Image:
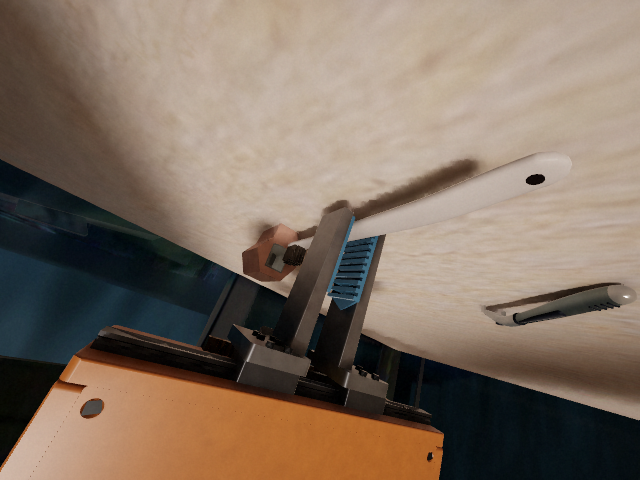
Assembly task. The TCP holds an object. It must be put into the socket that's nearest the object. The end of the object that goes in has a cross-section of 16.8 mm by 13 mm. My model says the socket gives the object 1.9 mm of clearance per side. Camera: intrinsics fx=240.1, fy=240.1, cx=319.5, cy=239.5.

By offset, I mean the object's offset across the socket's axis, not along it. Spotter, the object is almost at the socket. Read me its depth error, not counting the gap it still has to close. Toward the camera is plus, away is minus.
-1.5 mm

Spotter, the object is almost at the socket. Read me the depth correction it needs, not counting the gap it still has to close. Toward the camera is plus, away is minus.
+1.5 mm

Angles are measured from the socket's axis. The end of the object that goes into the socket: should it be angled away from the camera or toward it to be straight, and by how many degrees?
Toward the camera, 3°

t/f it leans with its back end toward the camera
true
